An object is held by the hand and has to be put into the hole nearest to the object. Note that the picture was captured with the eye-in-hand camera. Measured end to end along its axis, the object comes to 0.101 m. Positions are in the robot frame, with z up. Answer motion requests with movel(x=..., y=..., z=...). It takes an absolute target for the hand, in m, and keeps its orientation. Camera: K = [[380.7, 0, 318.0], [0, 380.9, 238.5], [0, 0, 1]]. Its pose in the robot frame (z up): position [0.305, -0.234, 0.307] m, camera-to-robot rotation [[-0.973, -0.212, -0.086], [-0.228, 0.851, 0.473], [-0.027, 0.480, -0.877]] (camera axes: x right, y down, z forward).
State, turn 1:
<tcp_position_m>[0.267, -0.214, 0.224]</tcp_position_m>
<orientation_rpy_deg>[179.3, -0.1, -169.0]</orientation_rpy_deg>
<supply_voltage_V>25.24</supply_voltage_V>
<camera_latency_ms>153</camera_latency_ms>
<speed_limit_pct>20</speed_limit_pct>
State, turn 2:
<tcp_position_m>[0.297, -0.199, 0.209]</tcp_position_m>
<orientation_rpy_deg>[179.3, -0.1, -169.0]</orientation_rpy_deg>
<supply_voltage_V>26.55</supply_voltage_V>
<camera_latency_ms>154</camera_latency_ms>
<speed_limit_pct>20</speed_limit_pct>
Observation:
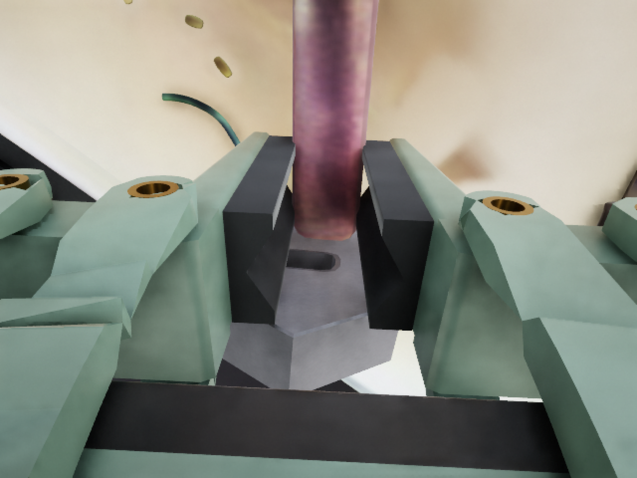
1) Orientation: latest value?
[179.3, -0.1, -169.0]

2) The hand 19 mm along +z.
movel(x=0.297, y=-0.199, z=0.228)
